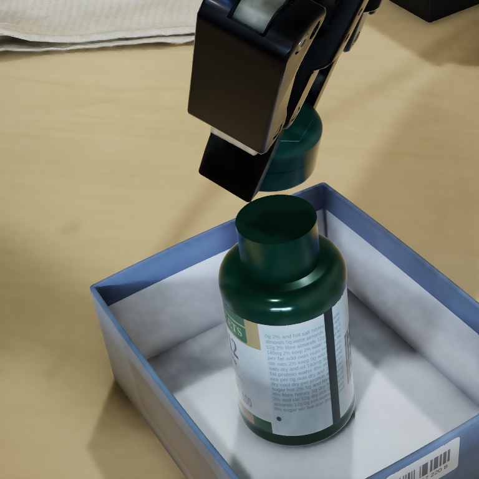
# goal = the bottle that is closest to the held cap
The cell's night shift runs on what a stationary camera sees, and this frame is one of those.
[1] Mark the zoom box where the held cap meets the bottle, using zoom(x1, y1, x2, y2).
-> zoom(150, 70, 350, 270)
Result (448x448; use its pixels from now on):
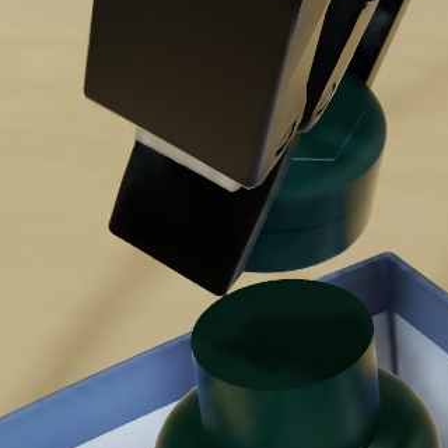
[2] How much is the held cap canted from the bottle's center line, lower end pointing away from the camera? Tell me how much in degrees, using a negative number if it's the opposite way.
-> 6.7
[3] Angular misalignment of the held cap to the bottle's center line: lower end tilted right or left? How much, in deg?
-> 10.8° left
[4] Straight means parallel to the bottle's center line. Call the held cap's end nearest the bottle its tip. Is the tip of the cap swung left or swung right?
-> It's swung left.
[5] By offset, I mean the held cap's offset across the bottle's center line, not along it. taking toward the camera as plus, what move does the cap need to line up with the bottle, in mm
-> +3.4 mm
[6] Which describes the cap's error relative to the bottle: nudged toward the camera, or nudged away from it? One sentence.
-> It's nudged away from the camera.
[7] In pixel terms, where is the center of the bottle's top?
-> (281, 332)
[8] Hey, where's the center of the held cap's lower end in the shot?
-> (252, 195)
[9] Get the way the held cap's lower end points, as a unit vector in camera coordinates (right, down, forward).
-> [-0.08, 0.71, 0.70]
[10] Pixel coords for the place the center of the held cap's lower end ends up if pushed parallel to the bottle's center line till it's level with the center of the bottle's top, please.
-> (267, 322)
